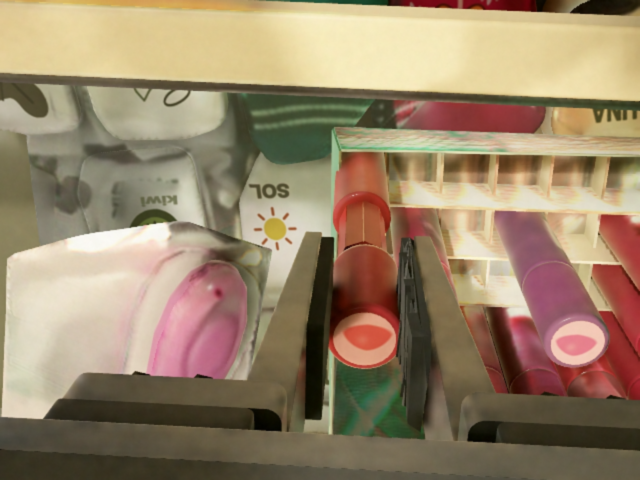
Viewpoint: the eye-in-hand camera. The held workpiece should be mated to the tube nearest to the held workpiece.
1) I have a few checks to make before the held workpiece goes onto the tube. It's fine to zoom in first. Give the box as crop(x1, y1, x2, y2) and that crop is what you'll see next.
crop(270, 200, 450, 380)
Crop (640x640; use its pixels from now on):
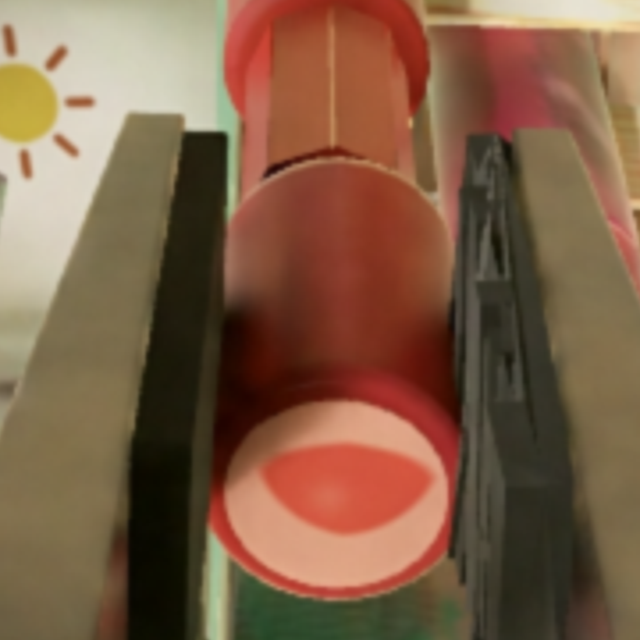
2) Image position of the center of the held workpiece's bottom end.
[337, 260]
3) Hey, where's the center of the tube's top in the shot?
[329, 225]
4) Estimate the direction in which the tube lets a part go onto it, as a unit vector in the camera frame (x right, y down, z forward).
[0.04, -0.45, 0.89]
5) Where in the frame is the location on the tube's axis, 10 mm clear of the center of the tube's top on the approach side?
[331, 294]
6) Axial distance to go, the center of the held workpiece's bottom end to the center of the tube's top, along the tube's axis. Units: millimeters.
1.2 mm
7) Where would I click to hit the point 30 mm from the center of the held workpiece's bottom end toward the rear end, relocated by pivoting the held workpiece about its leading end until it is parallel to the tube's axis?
[342, 498]
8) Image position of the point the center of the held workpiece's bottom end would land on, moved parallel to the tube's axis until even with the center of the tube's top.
[337, 252]
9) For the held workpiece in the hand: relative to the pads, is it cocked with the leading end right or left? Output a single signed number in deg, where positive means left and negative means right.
0
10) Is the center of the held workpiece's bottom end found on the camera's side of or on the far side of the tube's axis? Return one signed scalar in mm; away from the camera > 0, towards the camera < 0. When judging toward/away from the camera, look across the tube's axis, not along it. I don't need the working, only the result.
+2.2
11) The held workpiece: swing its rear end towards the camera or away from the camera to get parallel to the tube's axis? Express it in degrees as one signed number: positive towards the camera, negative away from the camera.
-1
